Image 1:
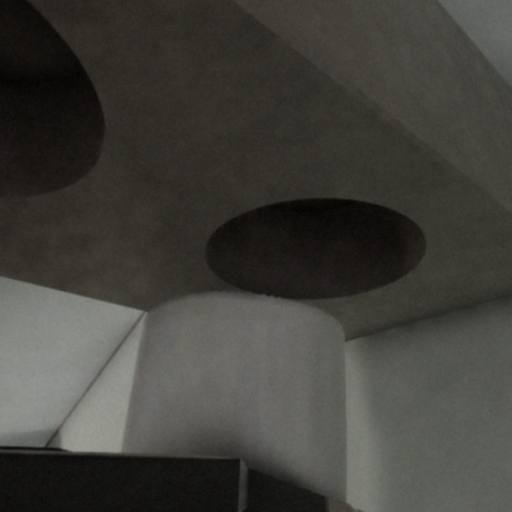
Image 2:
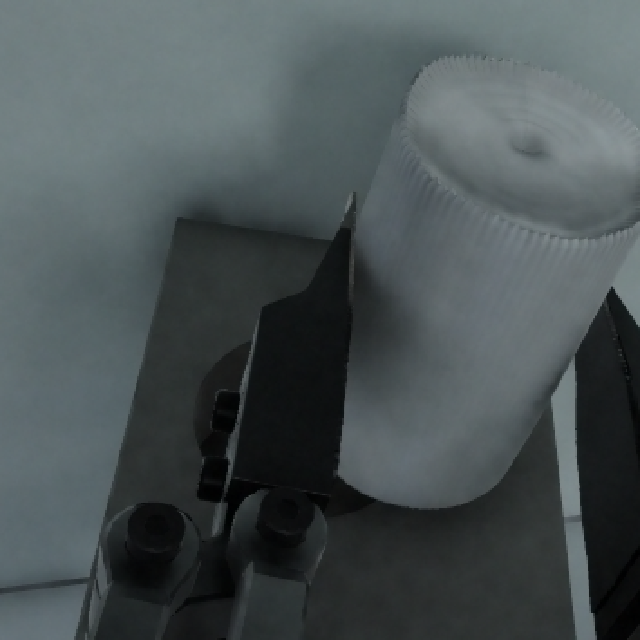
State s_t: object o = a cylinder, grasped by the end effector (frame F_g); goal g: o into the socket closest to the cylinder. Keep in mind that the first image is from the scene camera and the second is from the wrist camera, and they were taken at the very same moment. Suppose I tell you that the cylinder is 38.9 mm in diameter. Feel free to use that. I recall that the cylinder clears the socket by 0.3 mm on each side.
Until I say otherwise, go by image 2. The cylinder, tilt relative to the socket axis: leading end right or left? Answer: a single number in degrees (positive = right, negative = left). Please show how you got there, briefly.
Leading end at (407, 415)
50 mm back along its center line: (501, 206)
If it were straight, that would be at (477, 197)
The difference has a component of 25.6 px right
At about 7.15 px/mm, that's 25.6 / 7.15 = 3.6 mm
Its rear end leans asin(3.6 / 50) = 4° that way, so its leading end points left
Answer: -4

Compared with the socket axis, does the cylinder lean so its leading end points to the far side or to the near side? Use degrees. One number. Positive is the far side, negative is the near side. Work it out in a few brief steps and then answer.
Leading end at (407, 415)
50 mm back along its center line: (501, 206)
If it were straight, that would be at (477, 197)
The difference has a component of 1.1 px to the near side
At about 4.57 px/mm, that's 1.1 / 4.57 = 0.2 mm
Its rear end leans asin(0.2 / 50) = 0° that way
Answer: 0

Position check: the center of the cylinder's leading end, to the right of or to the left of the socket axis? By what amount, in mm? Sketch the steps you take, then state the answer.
Leading end at (407, 415), socket at (306, 418)
Gap along the axis ≈ 7.9 mm
Pushed straight in, it lands at (398, 442)
Its miss has a component of 95.2 px right
Scale that way ≈ 5.76 px/mm
Offset = 95.2 / 5.76 = 16.5 mm
Answer: Right, 16.5 mm
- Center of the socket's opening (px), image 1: (313, 259)
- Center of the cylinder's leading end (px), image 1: (245, 321)
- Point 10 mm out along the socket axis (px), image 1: (316, 312)
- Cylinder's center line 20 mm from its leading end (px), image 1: (237, 429)
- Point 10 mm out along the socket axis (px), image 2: (314, 382)
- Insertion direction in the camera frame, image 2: [-0.19, 0.73, 0.66]
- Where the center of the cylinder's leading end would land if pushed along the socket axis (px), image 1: (246, 283)

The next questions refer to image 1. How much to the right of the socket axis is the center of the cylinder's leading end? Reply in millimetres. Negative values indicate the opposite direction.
-12.9

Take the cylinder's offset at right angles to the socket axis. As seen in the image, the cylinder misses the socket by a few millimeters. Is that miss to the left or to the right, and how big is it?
To the left, 12.9 mm
